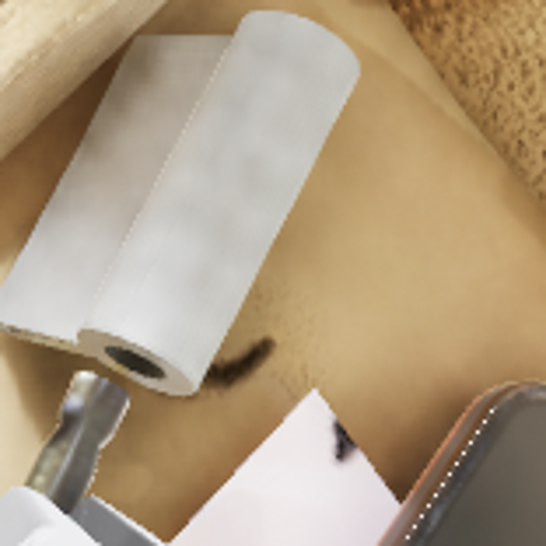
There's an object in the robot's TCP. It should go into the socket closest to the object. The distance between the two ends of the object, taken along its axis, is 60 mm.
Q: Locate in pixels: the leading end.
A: (105, 381)
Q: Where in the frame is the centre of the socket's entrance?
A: (135, 362)
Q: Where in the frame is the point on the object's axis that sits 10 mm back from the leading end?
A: (65, 461)
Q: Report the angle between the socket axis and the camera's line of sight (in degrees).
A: 75
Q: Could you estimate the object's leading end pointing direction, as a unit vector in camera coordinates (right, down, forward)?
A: [0.46, -0.87, 0.18]
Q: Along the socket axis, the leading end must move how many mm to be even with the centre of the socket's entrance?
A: 3.9 mm
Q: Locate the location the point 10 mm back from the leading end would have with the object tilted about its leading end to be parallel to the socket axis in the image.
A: (64, 461)
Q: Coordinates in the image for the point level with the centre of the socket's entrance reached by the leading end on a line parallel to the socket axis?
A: (122, 350)
